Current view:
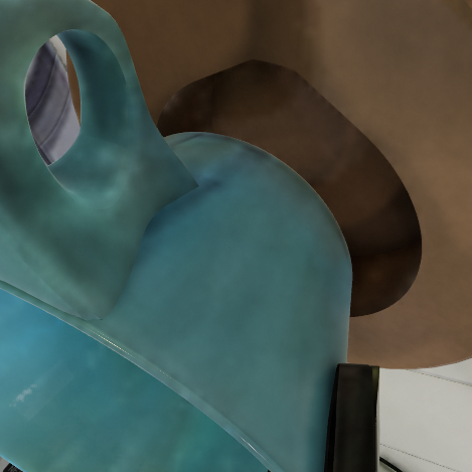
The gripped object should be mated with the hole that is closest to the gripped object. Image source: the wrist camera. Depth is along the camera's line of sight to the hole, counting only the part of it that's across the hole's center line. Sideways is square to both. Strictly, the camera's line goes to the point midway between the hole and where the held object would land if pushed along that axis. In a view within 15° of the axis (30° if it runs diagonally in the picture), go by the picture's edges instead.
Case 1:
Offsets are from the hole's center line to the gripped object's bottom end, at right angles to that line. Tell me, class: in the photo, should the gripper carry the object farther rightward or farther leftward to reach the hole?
It should carry it farther rightward.
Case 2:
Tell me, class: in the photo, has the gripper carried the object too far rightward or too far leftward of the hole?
It has carried it too far leftward.
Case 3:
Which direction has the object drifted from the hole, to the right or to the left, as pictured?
It has drifted to the left.
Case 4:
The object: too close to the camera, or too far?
Too far
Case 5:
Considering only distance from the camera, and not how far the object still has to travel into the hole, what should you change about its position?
Move it closer to the camera
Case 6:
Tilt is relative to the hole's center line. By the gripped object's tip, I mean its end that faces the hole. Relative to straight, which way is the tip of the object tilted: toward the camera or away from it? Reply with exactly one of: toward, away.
away
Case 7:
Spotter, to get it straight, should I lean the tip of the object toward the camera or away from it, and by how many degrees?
Toward the camera, 11°
